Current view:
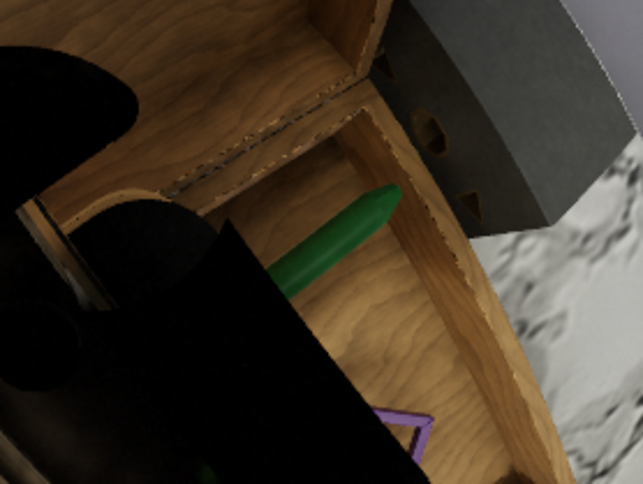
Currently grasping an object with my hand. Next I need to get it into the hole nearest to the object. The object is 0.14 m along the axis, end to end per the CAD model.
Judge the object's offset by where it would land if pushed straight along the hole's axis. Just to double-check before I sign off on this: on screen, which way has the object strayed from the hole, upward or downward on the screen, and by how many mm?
Downward, 6.3 mm
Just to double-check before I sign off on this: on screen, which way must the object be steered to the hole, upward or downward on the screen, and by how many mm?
Upward, 6.3 mm
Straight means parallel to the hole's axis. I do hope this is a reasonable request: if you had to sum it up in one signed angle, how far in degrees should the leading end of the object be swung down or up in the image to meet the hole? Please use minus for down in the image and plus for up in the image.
-3°
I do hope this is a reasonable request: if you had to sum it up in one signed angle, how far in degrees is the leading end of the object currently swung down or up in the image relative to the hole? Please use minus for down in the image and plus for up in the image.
+3°
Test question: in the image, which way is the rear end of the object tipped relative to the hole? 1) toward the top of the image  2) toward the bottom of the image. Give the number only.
2
